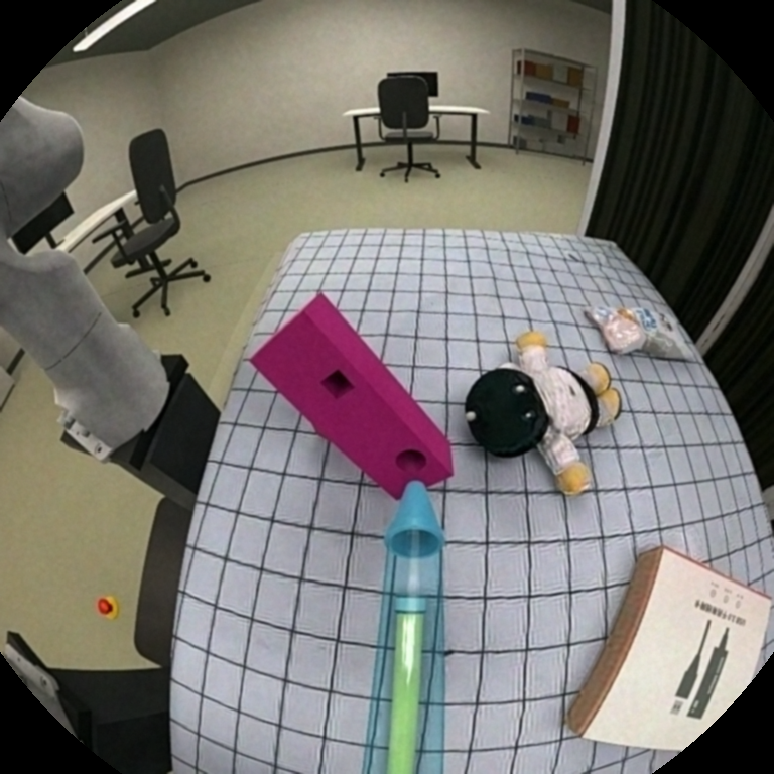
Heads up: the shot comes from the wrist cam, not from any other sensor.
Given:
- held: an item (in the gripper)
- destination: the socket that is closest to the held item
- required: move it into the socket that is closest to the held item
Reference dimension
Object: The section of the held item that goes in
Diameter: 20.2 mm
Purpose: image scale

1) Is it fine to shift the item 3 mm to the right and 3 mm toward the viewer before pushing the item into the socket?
No. That move goes the wrong way. Tilt the item's rear end 5.1° away from the viewer, pivoting on its leading end. Shift the item 3 mm to the left and 3 mm toward the viewer. Then push it straight in.

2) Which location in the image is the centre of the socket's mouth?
(411, 461)

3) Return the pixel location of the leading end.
(415, 486)

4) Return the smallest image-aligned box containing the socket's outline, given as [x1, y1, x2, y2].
[395, 449, 426, 471]

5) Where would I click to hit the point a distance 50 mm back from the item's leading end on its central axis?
(414, 550)

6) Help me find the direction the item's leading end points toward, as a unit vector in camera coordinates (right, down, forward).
[0.08, -0.44, 0.89]

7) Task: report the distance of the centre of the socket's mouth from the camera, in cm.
22.0 cm

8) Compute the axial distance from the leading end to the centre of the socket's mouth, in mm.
19 mm

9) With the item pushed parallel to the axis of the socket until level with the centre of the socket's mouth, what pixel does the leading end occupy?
(416, 464)

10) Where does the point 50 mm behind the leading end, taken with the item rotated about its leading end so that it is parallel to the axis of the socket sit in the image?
(414, 554)
